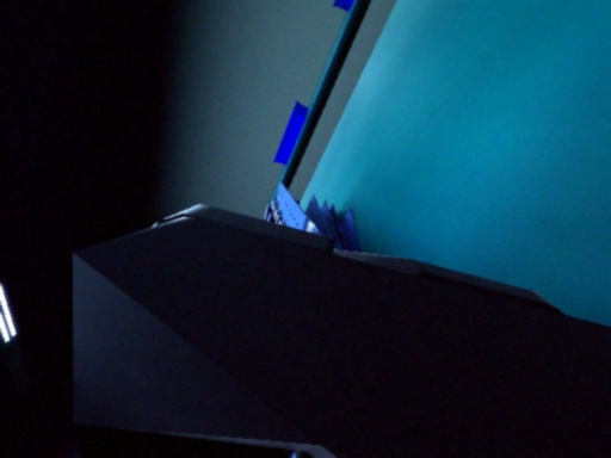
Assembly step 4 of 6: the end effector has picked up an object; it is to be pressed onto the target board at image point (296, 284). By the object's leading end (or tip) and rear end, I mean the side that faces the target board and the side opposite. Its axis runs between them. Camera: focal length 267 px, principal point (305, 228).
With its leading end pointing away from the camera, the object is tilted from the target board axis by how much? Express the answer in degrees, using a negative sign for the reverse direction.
1
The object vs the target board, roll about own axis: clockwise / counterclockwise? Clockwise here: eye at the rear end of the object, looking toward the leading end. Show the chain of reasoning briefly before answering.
Across its leading end, its midline runs from (265, 320) to (294, 198)
Matched to the target board, that would run from (264, 317) to (294, 199)
So it's rolled about 5° counterclockwise
=> Counterclockwise
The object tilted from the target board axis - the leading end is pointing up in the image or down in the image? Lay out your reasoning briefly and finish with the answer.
Leading end at (278, 263)
10 mm back along its center line: (265, 261)
If it were straight, that would be at (266, 259)
The difference has a component of 2.4 px down in the image
At about 1.34 px/mm, that's 2.4 / 1.34 = 1.8 mm
Its rear end leans asin(1.8 / 10) = 10° that way, so its leading end points up in the image
=> Up
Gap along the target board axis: 17.4 mm
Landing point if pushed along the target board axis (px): (299, 270)
